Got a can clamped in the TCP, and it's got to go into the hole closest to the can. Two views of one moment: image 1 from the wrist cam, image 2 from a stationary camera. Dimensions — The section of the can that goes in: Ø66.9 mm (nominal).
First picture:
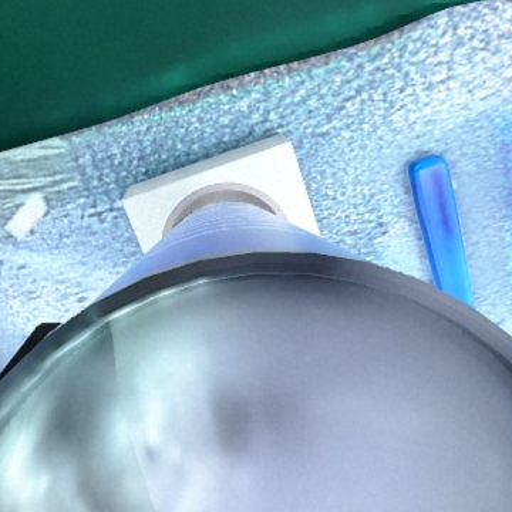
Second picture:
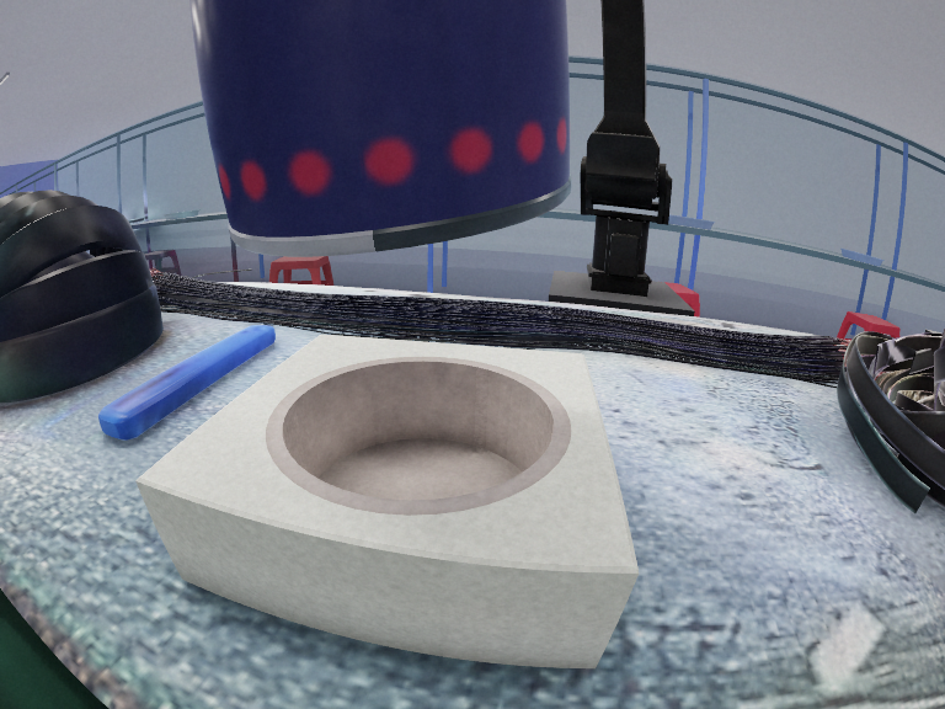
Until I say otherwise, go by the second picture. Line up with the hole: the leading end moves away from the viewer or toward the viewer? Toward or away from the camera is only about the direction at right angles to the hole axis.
away

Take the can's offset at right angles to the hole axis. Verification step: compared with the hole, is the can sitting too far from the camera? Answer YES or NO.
NO

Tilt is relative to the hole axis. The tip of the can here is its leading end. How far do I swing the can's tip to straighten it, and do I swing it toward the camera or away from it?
13°, toward the camera
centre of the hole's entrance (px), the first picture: (227, 246)
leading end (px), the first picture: (230, 274)
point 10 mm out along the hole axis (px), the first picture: (228, 253)
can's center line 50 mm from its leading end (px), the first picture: (234, 302)
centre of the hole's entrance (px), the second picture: (417, 412)
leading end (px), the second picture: (398, 192)
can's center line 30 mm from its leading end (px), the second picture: (382, 44)
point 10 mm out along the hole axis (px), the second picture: (416, 375)
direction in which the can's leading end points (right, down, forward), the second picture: [0.06, 0.82, 0.57]
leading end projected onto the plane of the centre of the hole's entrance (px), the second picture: (403, 427)
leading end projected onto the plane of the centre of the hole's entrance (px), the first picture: (225, 232)
